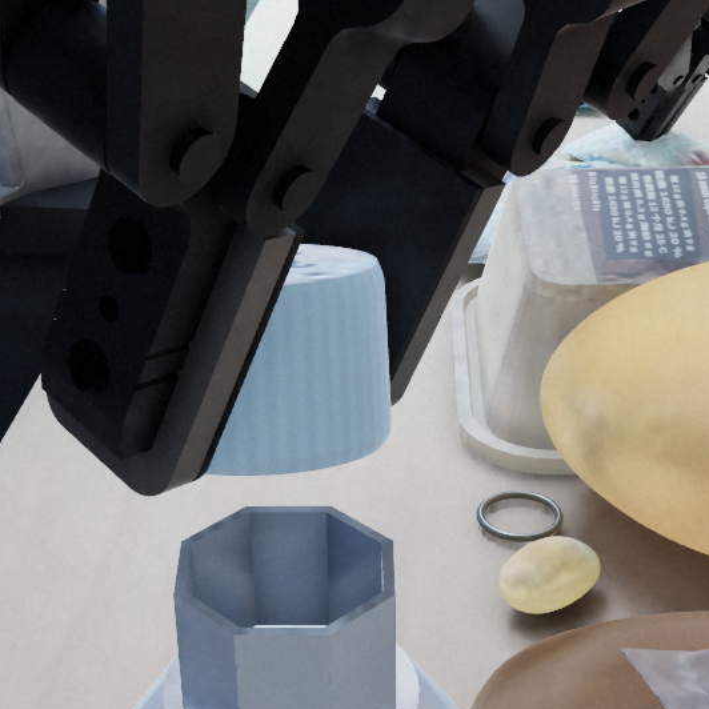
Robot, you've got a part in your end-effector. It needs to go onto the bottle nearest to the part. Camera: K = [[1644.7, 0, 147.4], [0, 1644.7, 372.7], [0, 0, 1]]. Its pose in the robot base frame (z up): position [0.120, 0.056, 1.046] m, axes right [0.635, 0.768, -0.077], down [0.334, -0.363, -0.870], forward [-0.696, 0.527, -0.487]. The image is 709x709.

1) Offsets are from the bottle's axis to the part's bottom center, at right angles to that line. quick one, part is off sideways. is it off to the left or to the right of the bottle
to the left

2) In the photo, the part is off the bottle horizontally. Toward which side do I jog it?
The right side

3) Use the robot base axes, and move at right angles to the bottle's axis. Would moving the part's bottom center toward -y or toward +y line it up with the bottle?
-y

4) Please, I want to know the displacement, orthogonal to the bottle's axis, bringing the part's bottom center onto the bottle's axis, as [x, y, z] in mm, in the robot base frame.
[11.1, -6.1, 0.0]

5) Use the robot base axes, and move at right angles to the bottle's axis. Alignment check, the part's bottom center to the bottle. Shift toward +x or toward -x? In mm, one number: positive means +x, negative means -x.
+11.1

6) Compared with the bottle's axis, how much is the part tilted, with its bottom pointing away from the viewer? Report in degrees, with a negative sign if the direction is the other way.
-16.0

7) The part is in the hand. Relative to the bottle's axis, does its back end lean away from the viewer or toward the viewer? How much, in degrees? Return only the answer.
away, 16.0 degrees

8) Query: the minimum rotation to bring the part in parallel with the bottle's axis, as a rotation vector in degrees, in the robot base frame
[11, 11, 0]

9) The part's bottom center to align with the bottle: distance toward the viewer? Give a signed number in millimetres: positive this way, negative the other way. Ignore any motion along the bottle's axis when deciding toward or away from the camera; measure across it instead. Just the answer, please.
+12.3

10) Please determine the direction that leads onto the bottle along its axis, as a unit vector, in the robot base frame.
[0.00, 0.00, -1.00]
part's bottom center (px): [255, 437]
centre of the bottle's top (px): [284, 566]
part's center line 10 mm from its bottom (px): [253, 360]
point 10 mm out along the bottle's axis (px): [281, 499]
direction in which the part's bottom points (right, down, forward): [0.05, 0.97, 0.23]
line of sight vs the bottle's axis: 53.8 degrees
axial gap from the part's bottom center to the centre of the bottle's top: 11.2 mm
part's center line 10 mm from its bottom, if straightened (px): [251, 368]
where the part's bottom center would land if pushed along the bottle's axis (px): [259, 511]
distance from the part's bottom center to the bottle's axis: 12.6 mm
